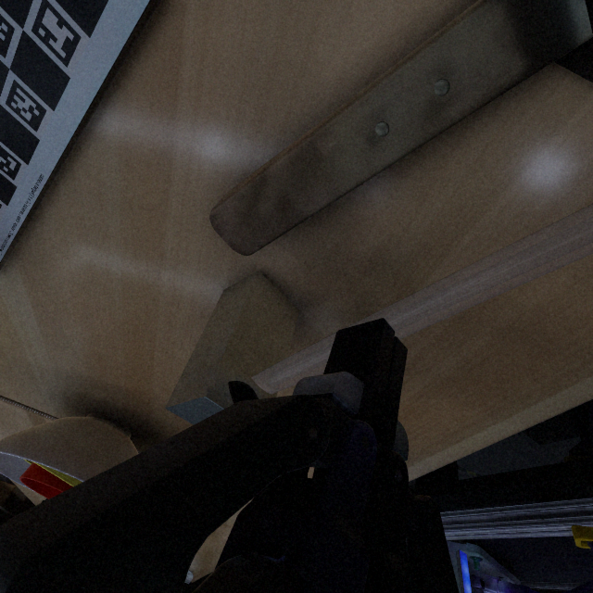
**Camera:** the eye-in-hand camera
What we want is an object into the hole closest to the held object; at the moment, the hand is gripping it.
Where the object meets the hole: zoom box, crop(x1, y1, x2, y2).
crop(190, 320, 340, 470)
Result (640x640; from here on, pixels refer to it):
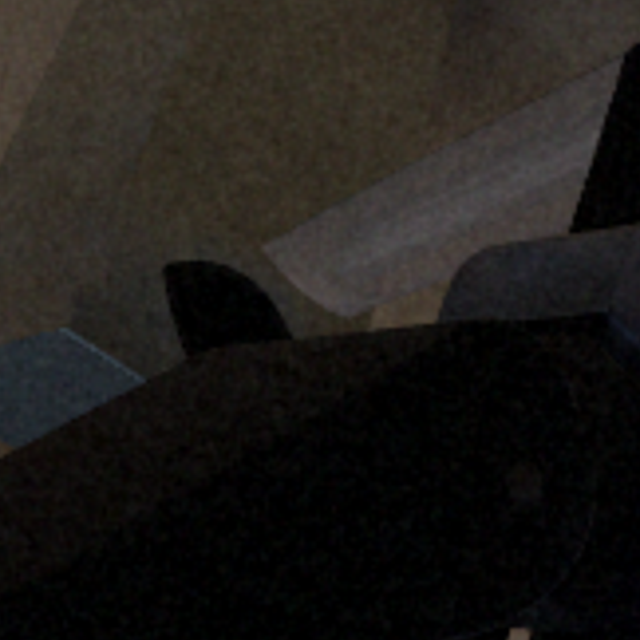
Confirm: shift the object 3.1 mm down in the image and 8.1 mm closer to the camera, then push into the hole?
Not yet. Tilt the object's back end 7.7° down in the image and 5.8° closer to the camera, pivoting on its leading end. Then make that move, and slide it straight in.
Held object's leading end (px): [304, 284]
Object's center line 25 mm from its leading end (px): [487, 197]
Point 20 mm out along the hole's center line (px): [374, 298]
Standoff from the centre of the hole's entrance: 3.2 mm
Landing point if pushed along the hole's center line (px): [284, 289]
